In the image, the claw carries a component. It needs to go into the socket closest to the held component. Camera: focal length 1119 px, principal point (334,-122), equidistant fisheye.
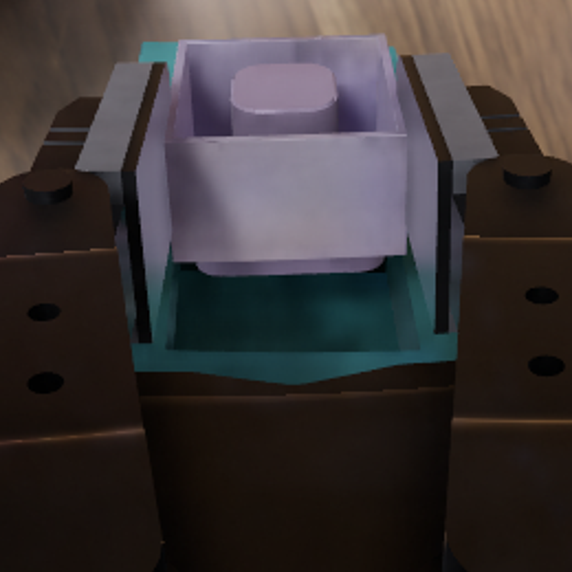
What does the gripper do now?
Swing the component's rear end 4 deg to the right and 2 deg nearer to the camera, pivoting on its leading end. Shift the component 2.6 mm nearer to the camera. Then guide it straight in.
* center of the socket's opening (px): (289,273)
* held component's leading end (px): (288,223)
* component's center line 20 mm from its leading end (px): (284,107)
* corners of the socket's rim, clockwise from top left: (177,204), (392,206), (421,350), (165,350)
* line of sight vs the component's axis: 56 deg
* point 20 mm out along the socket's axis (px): (293,165)
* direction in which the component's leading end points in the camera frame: [0.01, 0.96, 0.29]
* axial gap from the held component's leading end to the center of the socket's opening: 7.6 mm
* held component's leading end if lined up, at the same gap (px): (290,234)
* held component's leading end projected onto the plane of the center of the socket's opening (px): (287,262)
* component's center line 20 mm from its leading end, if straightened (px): (293,110)
